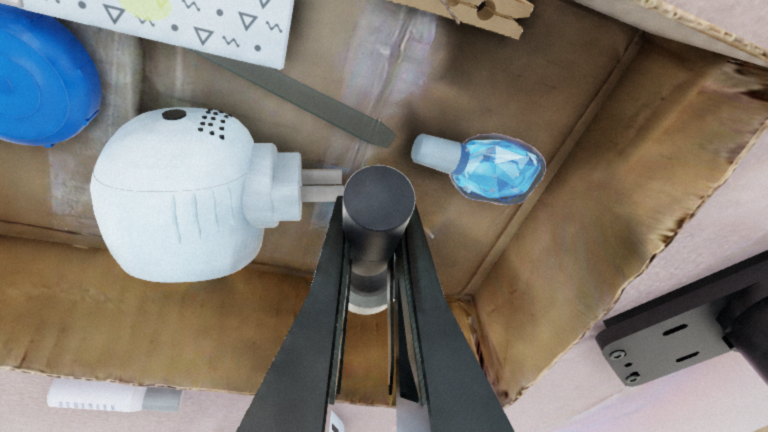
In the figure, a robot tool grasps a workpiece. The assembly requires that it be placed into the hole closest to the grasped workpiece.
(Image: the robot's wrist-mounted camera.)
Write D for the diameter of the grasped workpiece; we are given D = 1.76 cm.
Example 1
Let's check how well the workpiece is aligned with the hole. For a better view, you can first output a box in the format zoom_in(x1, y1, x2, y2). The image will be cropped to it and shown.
zoom_in(270, 170, 440, 340)
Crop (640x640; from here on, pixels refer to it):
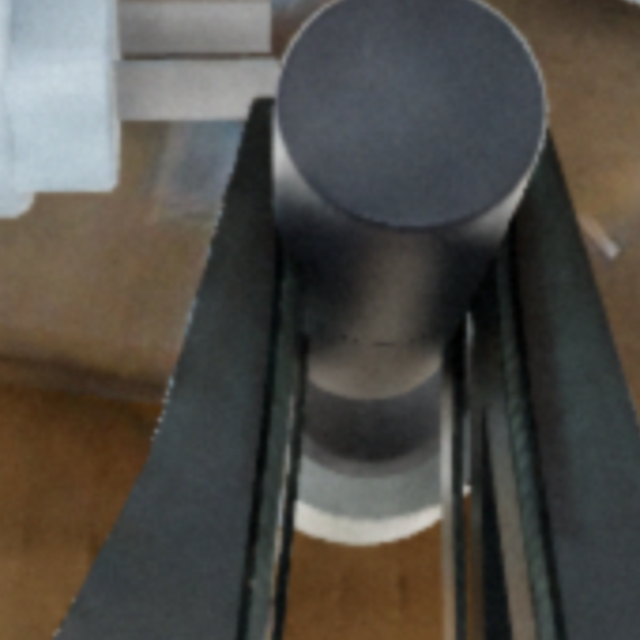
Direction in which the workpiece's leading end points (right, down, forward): [-0.09, 0.34, 0.94]
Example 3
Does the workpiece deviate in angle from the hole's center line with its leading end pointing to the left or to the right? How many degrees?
0°
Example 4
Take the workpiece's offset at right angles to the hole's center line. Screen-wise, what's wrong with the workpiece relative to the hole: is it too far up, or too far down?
It's too far up on the screen.
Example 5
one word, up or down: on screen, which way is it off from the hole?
up
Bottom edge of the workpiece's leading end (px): [365, 401]
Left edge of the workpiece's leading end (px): [272, 305]
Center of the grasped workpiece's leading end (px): [366, 308]
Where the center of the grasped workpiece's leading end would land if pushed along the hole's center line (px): [356, 355]
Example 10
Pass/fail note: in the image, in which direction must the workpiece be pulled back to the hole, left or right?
Right
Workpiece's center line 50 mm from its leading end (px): [411, 104]
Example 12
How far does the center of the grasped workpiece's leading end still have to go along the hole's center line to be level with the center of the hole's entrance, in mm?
Can't tell exactly when looking along the axis: about 13 to 30 mm. A look from the side would settle it.
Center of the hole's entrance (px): [369, 373]
